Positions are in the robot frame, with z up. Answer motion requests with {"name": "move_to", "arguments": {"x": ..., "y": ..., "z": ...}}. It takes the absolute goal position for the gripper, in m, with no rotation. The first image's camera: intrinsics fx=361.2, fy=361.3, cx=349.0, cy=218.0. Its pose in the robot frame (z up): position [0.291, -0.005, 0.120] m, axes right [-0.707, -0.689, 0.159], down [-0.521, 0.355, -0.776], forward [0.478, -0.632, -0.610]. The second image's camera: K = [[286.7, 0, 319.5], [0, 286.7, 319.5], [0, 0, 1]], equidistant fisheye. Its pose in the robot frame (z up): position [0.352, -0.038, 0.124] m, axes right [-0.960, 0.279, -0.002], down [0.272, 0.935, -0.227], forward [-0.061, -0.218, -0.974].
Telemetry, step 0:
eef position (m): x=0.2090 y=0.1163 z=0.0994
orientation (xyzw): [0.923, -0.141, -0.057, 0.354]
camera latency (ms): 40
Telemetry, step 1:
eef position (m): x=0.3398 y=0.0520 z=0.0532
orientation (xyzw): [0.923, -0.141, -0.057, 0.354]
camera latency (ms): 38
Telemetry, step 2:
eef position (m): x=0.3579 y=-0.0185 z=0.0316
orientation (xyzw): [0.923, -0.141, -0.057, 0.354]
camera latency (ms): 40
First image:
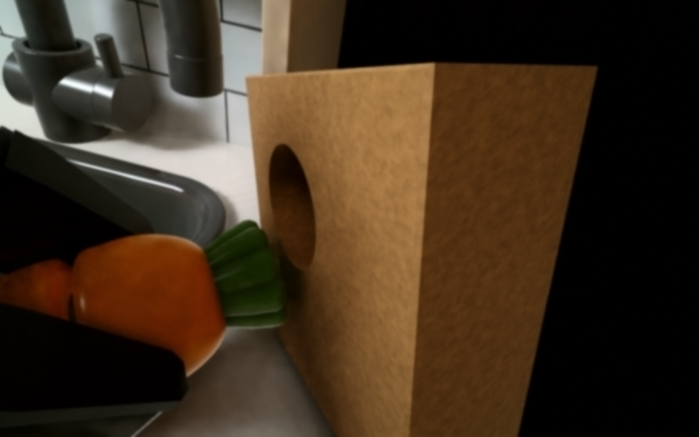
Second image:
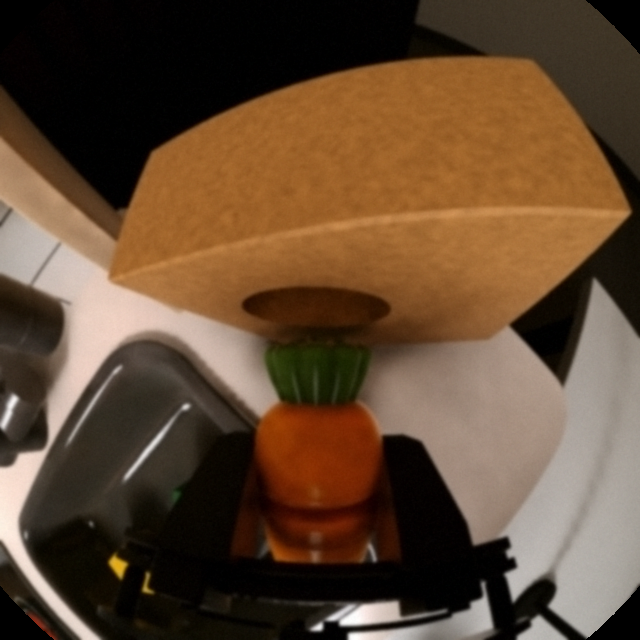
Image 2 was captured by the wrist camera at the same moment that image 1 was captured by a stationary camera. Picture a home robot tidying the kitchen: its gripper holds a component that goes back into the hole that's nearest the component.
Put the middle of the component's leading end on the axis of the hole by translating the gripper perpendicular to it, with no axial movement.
{"name": "move_to", "arguments": {"x": 0.3581, "y": -0.0186, "z": 0.0526}}
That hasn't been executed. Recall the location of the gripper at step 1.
x=0.3398 y=0.0520 z=0.0532
